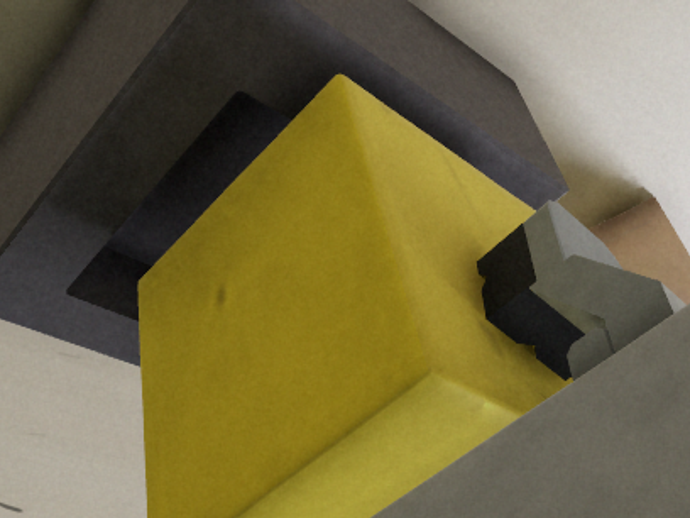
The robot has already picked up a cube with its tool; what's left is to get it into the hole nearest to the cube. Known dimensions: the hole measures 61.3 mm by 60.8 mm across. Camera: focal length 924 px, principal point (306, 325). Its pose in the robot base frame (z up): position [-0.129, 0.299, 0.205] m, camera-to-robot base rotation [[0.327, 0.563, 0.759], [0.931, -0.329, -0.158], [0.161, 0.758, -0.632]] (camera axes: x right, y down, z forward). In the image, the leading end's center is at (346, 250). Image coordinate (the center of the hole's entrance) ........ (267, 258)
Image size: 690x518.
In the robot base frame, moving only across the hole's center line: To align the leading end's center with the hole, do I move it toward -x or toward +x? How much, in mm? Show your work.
Move to the right ≈ -16.1 mm, along [0.18, 0.98, 0.00]
Move further from the camera ≈ 7.2 mm, along [0.98, -0.18, 0.00]
x: -16.1 × 0.18 + 7.2 × 0.98 = 4.2 mm
Answer: 4.2 mm +x
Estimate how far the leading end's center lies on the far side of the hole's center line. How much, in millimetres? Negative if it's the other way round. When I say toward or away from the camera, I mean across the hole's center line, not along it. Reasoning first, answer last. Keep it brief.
Leading end at (346, 250), hole at (267, 258)
Gap along the axis ≈ 9.5 mm
Pushed straight in, it lands at (337, 217)
Its miss has a component of 24.3 px nearer to the camera
Scale that way ≈ 3.39 px/mm
Offset = 24.3 / 3.39 = 7.2 mm
Answer: -7.2
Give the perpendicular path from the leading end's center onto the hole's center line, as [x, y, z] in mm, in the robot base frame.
[4.1, -17.1, 0.0]
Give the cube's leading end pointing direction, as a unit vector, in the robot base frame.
[0.02, 0.01, -1.00]
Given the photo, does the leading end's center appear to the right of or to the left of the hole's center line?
right
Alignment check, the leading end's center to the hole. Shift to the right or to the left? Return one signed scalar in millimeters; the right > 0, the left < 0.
-16.1
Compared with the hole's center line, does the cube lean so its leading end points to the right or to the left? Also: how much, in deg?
1 degree right
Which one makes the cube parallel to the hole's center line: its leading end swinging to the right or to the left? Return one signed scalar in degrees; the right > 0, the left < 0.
-1
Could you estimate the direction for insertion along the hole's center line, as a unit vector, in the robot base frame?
[0.00, 0.00, -1.00]
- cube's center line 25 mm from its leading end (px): (370, 346)
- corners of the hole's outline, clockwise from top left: (238, 88), (467, 223), (287, 377), (63, 293)
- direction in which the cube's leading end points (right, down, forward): [-0.15, -0.75, 0.65]
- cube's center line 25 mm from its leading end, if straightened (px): (372, 347)
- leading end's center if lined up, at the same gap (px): (273, 291)
